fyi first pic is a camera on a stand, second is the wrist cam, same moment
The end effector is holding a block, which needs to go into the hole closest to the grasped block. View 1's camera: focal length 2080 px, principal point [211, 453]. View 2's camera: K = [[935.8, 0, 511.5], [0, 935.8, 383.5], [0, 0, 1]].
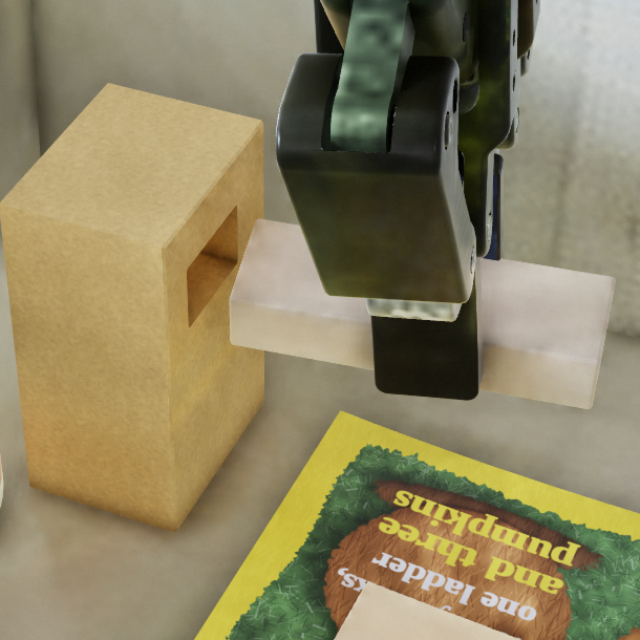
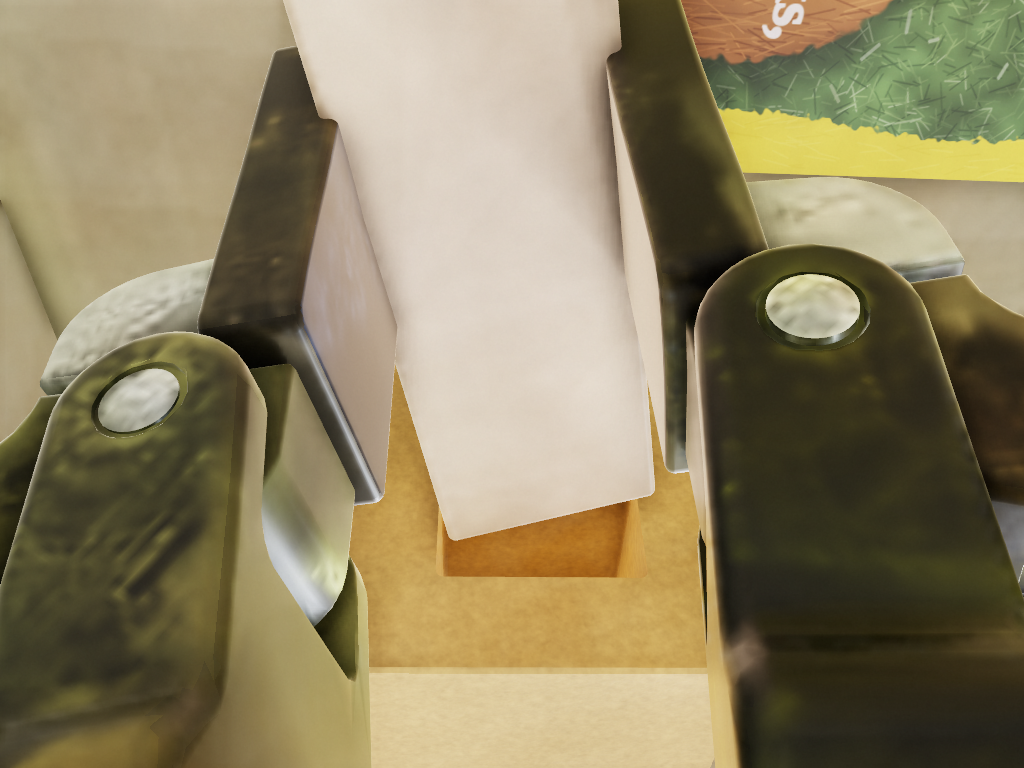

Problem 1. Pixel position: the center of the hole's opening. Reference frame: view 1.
[213, 266]
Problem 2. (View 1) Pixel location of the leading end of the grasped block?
[242, 280]
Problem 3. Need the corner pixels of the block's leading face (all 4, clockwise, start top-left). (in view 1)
[256, 216], [256, 263], [229, 345], [228, 299]
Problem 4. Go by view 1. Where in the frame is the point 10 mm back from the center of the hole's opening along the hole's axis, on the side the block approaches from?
[255, 277]
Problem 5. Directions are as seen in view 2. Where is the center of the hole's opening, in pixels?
[539, 524]
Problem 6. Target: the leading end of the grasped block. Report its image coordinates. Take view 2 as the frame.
[542, 476]
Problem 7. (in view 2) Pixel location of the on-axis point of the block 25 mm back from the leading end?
[510, 312]
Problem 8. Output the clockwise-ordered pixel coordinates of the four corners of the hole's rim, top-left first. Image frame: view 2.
[440, 475], [633, 476], [648, 577], [435, 576]
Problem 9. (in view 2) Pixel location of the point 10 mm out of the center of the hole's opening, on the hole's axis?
[544, 470]
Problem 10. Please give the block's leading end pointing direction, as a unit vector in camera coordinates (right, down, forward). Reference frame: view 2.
[0.15, 0.74, 0.65]
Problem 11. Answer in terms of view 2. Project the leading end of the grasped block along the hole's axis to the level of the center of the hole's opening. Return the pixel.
[539, 512]
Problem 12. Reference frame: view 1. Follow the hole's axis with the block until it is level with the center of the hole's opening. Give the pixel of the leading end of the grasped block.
[213, 272]
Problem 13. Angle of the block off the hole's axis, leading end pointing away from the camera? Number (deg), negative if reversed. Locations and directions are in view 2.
-1.2
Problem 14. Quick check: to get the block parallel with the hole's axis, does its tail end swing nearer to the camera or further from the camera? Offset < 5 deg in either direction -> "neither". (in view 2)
neither
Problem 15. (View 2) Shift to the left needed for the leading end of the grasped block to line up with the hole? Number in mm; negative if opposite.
-0.2
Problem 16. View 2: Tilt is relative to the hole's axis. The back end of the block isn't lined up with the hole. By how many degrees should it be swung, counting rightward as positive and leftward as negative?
+10.7°
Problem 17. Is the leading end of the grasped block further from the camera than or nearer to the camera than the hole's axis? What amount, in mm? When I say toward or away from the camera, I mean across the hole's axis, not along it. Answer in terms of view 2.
further, 1.8 mm
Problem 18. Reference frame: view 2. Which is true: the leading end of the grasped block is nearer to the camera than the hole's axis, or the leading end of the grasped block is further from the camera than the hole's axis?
further
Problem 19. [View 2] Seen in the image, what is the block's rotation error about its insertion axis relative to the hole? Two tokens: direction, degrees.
anticlockwise 8.8
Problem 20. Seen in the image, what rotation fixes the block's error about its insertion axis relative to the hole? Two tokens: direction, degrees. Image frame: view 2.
clockwise 8.8
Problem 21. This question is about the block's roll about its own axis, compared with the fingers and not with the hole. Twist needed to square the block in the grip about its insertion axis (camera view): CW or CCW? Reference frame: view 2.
CW
